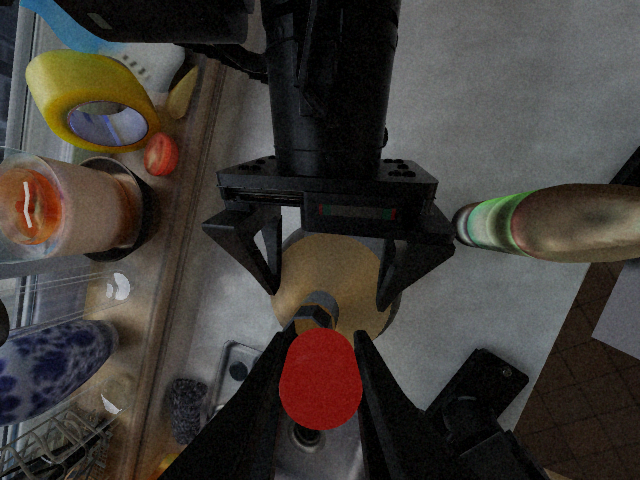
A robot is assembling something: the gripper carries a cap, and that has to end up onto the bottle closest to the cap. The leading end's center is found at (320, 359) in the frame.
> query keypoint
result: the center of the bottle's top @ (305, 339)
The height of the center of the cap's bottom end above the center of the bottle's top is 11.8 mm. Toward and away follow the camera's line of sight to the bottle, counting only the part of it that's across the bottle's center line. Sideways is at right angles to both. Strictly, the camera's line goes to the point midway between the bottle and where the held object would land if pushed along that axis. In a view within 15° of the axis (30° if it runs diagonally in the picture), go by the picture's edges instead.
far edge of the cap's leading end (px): (309, 389)
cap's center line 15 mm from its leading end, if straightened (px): (313, 382)
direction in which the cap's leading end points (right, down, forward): [0.01, -0.06, 1.00]
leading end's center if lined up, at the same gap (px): (298, 352)
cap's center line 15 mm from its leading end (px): (320, 382)
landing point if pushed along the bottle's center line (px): (325, 345)
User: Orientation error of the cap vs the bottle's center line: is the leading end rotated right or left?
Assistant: left
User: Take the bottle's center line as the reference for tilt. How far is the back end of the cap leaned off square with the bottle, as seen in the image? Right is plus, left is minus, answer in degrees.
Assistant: 10°
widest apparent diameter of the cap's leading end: 68 px
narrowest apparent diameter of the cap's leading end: 64 px
